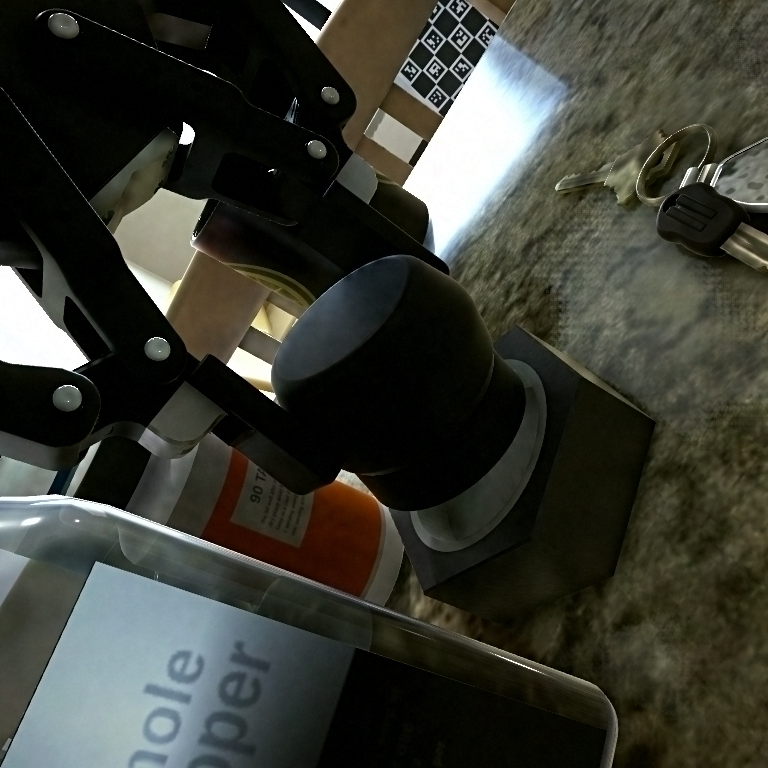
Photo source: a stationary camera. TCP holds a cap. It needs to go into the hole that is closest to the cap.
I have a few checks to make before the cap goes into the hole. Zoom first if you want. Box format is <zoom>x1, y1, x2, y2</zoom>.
<zoom>250, 180, 690, 620</zoom>
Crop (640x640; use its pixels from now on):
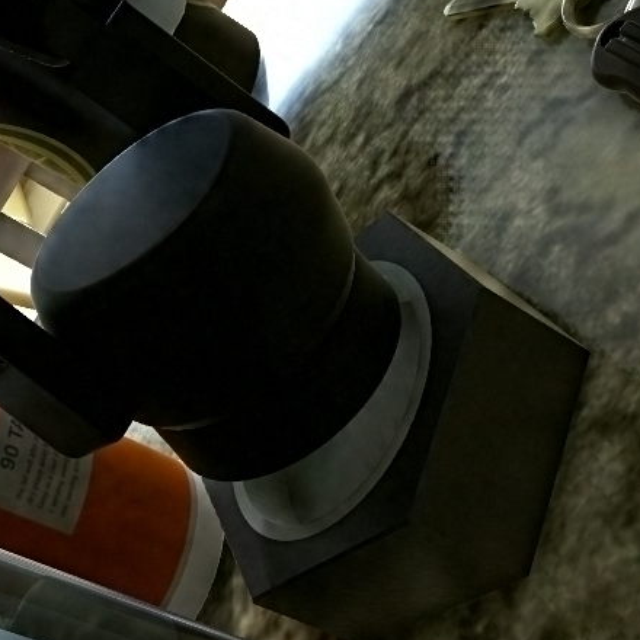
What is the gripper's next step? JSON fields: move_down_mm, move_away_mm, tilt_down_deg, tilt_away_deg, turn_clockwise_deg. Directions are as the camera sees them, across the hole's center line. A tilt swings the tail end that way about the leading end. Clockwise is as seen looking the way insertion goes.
{"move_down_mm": 1.0, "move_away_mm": 3.2, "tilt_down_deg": 17, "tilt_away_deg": 7, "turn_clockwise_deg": 0}
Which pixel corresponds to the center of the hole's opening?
[321, 395]
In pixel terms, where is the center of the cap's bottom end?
[281, 368]
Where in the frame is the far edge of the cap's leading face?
[220, 333]
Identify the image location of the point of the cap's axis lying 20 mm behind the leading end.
[214, 294]
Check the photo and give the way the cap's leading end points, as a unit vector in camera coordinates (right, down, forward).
[0.60, 0.65, 0.46]
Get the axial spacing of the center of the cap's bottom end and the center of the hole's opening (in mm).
11.8
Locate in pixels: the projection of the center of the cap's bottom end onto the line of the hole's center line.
[271, 369]
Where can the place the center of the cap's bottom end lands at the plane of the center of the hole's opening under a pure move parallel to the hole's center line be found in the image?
[332, 394]
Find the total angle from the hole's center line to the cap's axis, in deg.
18
